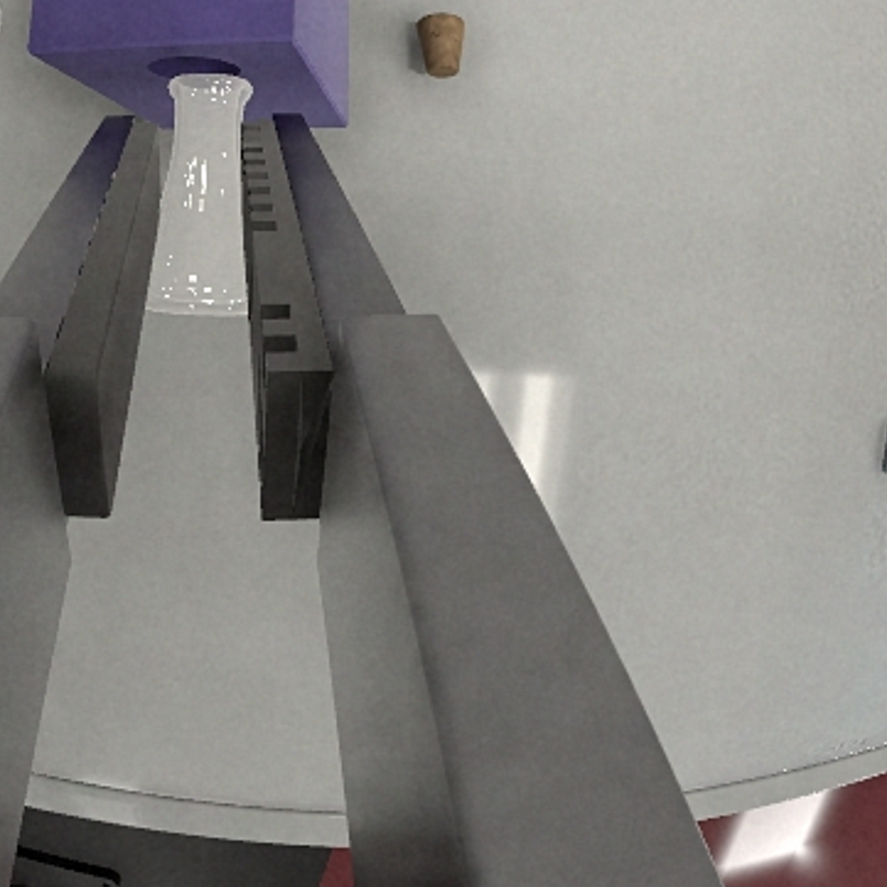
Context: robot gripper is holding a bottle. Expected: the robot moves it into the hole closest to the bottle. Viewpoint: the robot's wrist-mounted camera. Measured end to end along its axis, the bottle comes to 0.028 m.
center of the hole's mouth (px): [193, 69]
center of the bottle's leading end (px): [210, 81]
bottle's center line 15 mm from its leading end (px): [205, 202]
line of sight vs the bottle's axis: 75.6 deg
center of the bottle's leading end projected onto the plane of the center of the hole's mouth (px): [211, 61]
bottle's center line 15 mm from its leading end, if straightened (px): [205, 202]

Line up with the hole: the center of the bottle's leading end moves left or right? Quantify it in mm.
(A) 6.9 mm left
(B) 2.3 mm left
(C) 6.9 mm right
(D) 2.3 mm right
B

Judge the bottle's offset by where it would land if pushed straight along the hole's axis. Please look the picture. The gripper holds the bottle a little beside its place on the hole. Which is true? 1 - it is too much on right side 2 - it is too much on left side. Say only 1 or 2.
1

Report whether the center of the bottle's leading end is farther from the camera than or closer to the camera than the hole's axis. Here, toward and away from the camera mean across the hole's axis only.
closer

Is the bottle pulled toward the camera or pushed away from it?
pulled
